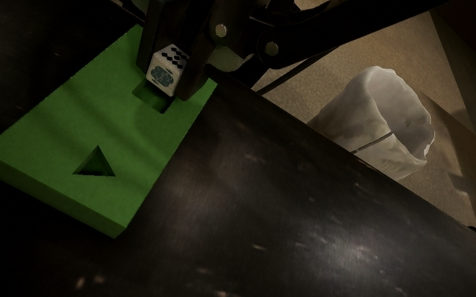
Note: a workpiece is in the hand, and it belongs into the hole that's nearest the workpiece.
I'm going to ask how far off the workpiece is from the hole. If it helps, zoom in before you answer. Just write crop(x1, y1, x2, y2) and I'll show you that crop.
crop(100, 40, 200, 140)
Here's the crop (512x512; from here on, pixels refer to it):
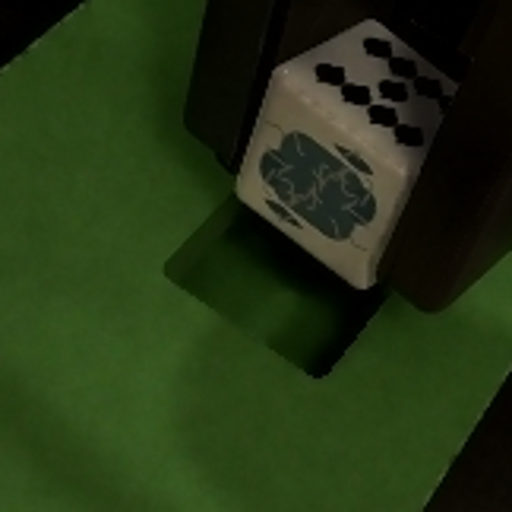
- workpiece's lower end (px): (342, 214)
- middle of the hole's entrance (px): (288, 271)
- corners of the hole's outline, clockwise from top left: (256, 164), (406, 271), (322, 384), (156, 271)
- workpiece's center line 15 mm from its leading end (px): (388, 98)
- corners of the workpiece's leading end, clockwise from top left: (226, 196), (324, 135), (447, 231), (362, 300)
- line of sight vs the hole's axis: 38.2°
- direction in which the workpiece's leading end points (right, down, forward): [-0.47, 0.54, 0.70]
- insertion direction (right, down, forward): [-0.51, 0.40, 0.76]
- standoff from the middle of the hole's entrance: 7.0 mm
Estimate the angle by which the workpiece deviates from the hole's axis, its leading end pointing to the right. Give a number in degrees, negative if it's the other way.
+4.0
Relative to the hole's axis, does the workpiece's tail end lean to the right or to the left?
left
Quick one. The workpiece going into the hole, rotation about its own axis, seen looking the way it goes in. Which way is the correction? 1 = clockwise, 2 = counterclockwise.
2
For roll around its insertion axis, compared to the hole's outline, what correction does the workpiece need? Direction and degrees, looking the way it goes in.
Counterclockwise 8.7°
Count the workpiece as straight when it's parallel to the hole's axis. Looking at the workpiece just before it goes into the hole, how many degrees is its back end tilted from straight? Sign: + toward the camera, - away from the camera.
-8.3°
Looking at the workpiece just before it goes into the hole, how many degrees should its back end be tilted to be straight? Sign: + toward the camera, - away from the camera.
+8.3°
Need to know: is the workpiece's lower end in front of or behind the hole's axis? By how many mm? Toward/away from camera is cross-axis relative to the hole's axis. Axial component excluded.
behind, 4.1 mm
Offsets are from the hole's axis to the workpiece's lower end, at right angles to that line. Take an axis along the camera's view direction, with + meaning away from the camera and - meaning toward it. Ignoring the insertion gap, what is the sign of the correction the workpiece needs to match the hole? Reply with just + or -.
-
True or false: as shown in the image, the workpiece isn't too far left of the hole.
True
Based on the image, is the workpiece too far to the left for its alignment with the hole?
No
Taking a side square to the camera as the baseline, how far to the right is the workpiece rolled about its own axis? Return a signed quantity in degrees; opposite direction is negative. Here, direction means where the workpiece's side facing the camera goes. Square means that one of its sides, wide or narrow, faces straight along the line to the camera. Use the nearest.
-21.4
